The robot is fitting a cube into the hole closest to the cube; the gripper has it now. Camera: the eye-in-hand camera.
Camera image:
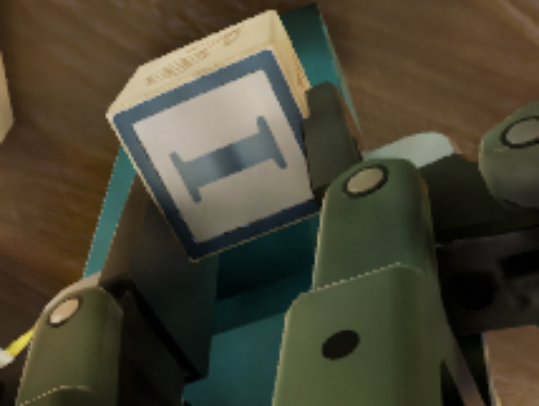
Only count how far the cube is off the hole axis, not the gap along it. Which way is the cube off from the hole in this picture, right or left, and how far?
Right, 11.0 mm
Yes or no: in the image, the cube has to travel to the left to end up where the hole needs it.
Yes
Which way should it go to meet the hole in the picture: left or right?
Left
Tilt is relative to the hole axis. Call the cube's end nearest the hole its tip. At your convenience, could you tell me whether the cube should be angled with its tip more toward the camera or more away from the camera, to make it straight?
Away
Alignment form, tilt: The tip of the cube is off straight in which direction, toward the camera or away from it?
The tip is off straight by 9° toward the camera.
